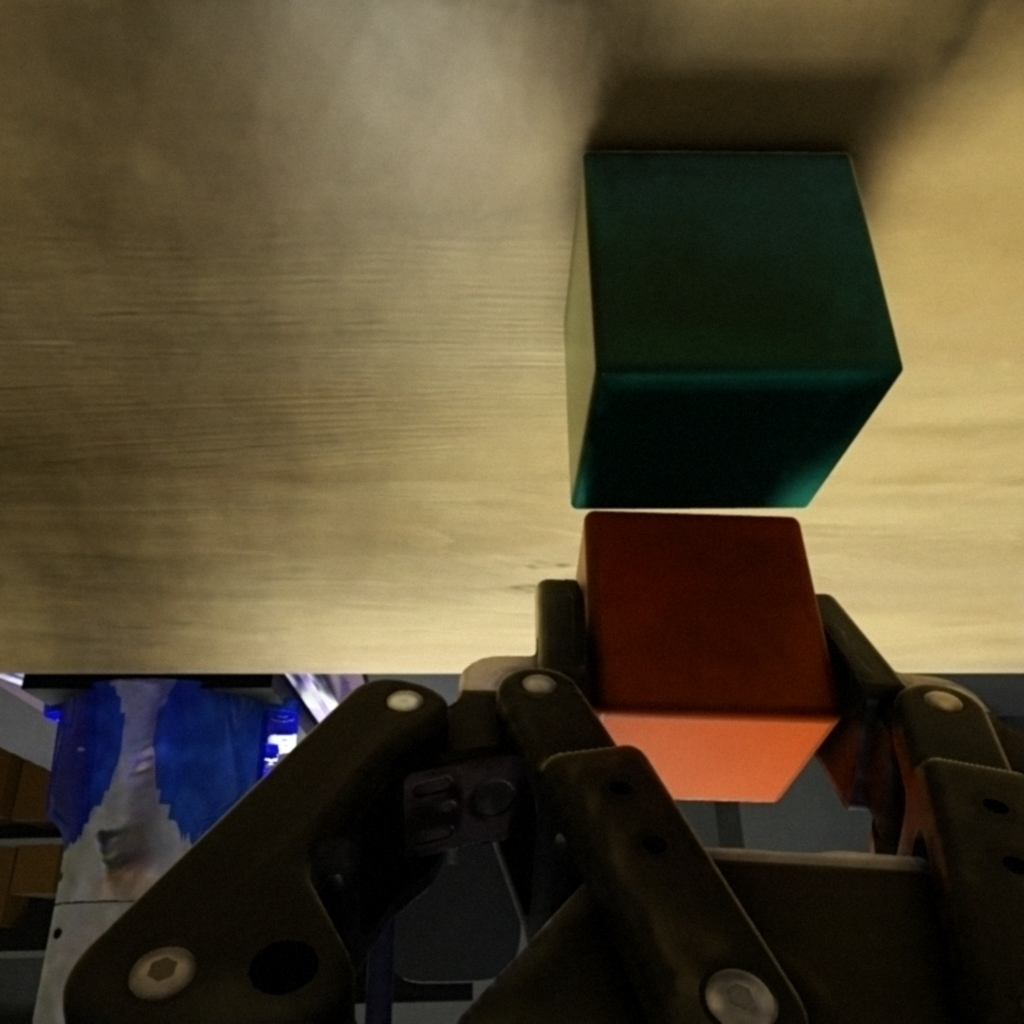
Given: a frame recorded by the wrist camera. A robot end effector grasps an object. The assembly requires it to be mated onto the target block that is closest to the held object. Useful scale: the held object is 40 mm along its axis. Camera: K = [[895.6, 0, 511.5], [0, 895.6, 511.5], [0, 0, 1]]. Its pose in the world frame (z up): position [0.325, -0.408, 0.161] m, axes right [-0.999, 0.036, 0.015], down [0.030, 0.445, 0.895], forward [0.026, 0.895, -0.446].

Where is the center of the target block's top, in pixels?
(716, 450)

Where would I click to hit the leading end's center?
(675, 568)

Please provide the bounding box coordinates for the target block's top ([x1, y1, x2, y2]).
[570, 370, 908, 512]

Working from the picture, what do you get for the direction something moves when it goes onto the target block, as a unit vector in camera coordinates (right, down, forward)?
[-0.01, -0.89, 0.45]

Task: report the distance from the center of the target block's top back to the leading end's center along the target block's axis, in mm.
15 mm

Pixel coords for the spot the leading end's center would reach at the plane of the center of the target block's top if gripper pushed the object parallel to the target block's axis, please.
(668, 500)

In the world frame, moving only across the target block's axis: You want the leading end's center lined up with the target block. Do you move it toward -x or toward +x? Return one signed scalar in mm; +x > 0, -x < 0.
-7

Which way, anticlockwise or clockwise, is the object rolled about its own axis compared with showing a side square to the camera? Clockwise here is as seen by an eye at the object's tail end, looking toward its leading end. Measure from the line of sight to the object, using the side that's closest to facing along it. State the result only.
clockwise

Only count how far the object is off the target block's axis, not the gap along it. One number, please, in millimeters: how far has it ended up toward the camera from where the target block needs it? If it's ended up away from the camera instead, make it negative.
-18 mm

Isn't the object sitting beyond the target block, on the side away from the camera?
Yes

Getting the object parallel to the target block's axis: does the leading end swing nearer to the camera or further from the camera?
nearer

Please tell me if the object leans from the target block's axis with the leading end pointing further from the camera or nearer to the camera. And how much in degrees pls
further, 11°

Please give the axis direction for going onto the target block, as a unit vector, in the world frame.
[0.00, 0.00, -1.00]

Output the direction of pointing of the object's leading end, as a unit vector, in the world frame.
[-0.03, 0.18, -0.98]

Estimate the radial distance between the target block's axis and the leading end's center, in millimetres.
21 mm
